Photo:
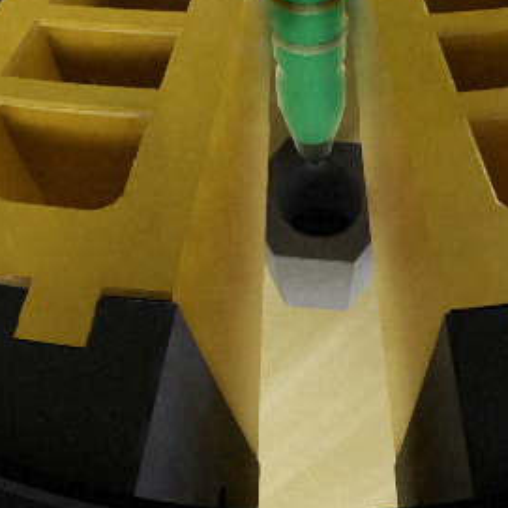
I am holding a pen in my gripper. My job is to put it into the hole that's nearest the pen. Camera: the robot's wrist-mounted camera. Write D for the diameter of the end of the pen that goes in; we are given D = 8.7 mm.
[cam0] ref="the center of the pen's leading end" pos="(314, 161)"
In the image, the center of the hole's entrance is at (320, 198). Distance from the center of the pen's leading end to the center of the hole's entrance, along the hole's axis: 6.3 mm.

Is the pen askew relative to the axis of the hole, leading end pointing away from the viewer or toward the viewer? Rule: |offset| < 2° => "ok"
Toward
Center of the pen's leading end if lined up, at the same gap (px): (319, 187)
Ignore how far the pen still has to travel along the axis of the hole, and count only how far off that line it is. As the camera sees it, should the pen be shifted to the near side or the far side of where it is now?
the near side
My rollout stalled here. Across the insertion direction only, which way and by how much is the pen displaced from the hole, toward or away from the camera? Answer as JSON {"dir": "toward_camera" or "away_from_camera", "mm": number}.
{"dir": "away_from_camera", "mm": 4.1}
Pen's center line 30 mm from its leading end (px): (308, 24)
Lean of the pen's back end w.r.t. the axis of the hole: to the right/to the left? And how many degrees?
Left, 1°
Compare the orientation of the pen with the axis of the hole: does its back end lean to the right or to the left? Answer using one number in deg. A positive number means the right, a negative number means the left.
-1
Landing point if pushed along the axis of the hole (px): (315, 173)
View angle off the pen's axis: 34°
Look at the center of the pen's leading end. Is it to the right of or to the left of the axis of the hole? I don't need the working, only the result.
Left
